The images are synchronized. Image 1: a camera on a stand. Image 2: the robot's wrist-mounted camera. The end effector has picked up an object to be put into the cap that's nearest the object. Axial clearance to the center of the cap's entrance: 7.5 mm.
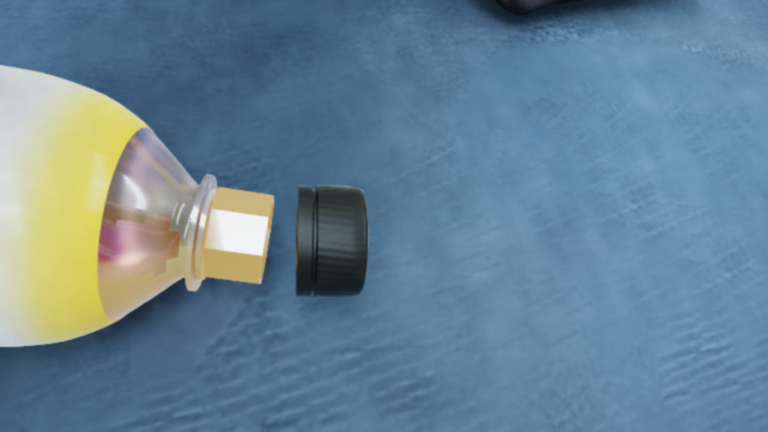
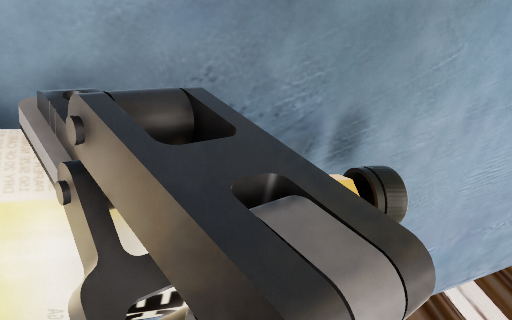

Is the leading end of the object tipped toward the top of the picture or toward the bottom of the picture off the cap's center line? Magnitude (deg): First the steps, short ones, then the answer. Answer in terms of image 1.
Leading end at [267, 240]
50 mm back along its center line: [60, 212]
If it were straight, that would be at [57, 238]
The difference has a component of 25.8 px toward the top of the picture
At about 4.11 px/mm, that's 25.8 / 4.11 = 6.3 mm
Its rear end leans asin(6.3 / 50) = 7° that way, so its leading end points toward the bottom of the picture
Answer: Down, 7°
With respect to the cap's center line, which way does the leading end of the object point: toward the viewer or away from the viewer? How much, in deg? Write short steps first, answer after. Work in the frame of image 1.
If it were straight, the object would be seen about 93° from end-on
It's seen about 93° from end-on
Its rear end leans 93 - 93 = 0°
Answer: 0°
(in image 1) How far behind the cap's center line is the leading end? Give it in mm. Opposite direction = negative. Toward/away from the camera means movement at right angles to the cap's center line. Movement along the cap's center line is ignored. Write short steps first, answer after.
Image 1: leading end at [267, 240], cap at [296, 240]
Image 2: leading end at [342, 201], cap at [356, 199]
Let g be the gap along the axis, d the offset away from image 1's camera, and s the offset downward in image 1
s ≈ 0.0 mm
In image 1 it looks 7.5 mm out along the axis: 1.0 g + 0.01 d = 7.5
In image 2 it looks -0.2 mm across the axis (down is positive): -0.95 d + 0.3 s = -0.2
Solving: g = 7.5 mm, d = 0.2 mm
Answer: +0.2
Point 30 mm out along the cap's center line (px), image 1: [175, 239]
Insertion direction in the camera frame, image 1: [0.99, 0.02, 0.16]
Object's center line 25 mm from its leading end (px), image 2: [294, 205]
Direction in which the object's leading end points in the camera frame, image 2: [0.89, -0.02, 0.46]
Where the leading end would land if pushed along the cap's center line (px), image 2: [356, 199]
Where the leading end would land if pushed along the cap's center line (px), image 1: [296, 240]
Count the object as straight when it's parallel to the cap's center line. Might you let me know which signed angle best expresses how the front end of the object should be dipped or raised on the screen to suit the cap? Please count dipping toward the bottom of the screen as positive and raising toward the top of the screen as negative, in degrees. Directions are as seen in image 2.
-2°
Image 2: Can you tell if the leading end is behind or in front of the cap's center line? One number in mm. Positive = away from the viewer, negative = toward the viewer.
0.0
